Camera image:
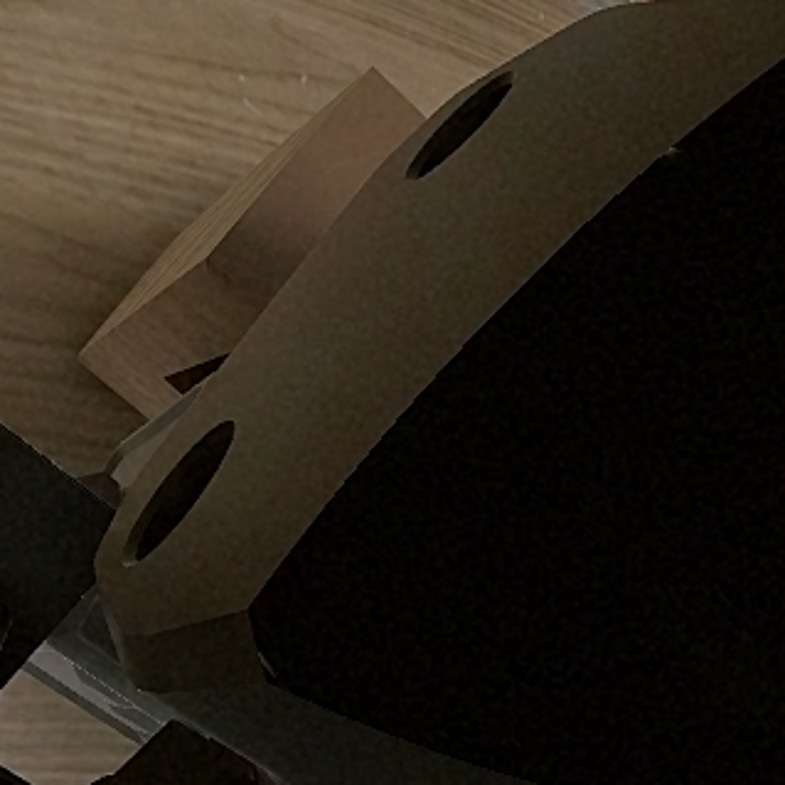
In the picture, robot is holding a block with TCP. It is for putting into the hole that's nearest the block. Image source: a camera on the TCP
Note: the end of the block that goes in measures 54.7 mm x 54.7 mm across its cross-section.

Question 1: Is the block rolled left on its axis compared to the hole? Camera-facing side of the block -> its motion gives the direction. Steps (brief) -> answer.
Across its leading end, its midline runs from [164, 406] to [366, 564]
Matched to the hole, that would run from [166, 405] to [363, 564]
So it's rolled about 2° left
Answer: Yes
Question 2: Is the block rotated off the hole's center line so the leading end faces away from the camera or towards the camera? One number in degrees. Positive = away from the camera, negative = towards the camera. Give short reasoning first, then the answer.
If it were straight, the block would be seen about 78° from end-on
It's seen about 65° from end-on
Its back end leans 78 - 65 = 13° towards the camera, so its leading end points away from the camera
Answer: 13
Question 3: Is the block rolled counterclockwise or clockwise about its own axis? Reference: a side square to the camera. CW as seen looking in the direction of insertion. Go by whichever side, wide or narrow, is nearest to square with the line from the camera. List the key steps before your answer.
Across its leading end, its midline runs from [164, 406] to [366, 564]
Square to the camera, that would run from [155, 422] to [384, 555]
So it's rolled about 18° clockwise
Answer: Clockwise
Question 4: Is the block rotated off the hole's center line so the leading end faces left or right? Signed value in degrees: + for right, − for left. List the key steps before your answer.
Leading end at [269, 488]
50 mm back along its center line: [145, 701]
If it were straight, that would be at [124, 688]
The difference has a component of 23.8 px right
At about 5.24 px/mm, that's 23.8 / 5.24 = 4.5 mm
Its back end leans asin(4.5 / 50) = 5° that way, so its leading end points left
Answer: -5
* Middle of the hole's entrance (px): [298, 451]
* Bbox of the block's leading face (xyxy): [121, 362, 447, 577]
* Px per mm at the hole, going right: 4.8
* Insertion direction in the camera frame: [0.58, -0.79, 0.21]
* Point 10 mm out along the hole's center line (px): [270, 490]
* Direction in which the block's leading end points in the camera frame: [0.47, -0.77, 0.44]
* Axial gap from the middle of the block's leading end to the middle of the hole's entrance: 10.0 mm
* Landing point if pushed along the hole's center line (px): [297, 450]
